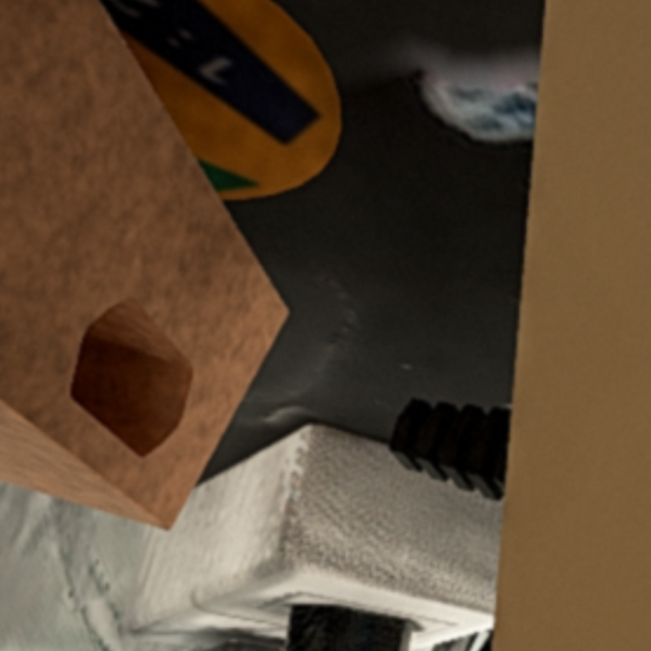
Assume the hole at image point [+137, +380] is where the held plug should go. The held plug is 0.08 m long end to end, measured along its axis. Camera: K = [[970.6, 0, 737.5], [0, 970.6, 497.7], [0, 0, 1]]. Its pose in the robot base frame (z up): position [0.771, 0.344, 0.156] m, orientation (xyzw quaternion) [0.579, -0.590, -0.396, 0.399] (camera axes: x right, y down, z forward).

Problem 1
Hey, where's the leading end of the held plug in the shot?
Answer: (410, 434)
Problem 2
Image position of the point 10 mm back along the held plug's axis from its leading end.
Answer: (468, 448)
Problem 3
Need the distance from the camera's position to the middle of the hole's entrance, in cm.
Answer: 15.3 cm
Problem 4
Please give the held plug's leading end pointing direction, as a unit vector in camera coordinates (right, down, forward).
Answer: [-0.96, -0.22, 0.18]
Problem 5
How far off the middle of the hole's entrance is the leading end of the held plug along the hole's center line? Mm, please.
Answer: 29.6 mm
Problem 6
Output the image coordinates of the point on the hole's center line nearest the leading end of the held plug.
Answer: (349, 444)
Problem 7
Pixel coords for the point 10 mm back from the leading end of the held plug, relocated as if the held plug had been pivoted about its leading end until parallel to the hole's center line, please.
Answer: (472, 452)
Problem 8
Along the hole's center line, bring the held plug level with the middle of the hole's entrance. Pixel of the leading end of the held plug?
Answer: (227, 379)
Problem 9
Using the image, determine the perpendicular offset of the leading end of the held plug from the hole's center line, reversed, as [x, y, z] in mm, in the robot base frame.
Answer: [18.4, 1.0, 10.2]
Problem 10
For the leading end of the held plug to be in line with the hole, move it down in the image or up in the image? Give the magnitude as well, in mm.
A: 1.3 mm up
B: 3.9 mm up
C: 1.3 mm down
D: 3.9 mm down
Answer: D
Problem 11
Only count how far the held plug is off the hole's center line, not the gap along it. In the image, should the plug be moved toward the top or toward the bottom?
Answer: Bottom
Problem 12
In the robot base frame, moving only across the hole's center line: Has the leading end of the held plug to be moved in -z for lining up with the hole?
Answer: no
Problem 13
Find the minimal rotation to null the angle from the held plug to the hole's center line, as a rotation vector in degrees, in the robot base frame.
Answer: [0, -3, -10]
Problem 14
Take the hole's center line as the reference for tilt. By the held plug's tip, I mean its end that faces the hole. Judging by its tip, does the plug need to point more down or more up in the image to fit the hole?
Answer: up
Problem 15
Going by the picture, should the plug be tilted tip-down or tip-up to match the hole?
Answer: tip-up
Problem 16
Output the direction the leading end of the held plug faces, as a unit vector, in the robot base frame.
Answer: [-0.08, 0.95, -0.29]
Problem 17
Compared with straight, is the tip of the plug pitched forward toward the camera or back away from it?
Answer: The tip is pitched back away from the camera.
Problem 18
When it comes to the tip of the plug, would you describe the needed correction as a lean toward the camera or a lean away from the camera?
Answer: Toward
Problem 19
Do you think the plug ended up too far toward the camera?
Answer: No
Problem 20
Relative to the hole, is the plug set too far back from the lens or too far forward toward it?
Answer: Too far back from the lens, 20.7 mm.
